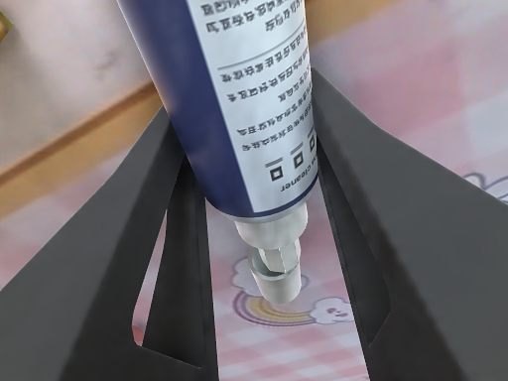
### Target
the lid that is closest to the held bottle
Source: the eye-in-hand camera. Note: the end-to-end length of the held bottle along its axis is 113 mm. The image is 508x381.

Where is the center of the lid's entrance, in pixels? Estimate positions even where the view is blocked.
(273, 257)

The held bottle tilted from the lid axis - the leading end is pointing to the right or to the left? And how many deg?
Right, 1 degree

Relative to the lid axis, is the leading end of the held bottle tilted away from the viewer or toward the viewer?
Toward

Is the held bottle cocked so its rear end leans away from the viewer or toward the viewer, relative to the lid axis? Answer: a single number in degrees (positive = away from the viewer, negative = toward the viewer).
2

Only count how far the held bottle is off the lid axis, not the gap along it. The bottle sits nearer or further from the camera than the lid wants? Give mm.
Nearer, 1.8 mm.

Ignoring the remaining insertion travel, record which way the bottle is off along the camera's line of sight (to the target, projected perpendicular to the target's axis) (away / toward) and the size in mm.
Toward, 1.8 mm

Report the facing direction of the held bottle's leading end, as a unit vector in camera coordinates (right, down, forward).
[0.19, 0.65, 0.73]

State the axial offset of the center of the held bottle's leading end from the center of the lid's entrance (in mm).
2.9 mm

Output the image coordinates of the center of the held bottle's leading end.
(281, 255)

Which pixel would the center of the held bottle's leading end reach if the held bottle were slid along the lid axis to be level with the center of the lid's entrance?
(282, 259)

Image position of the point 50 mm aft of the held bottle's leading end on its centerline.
(253, 150)
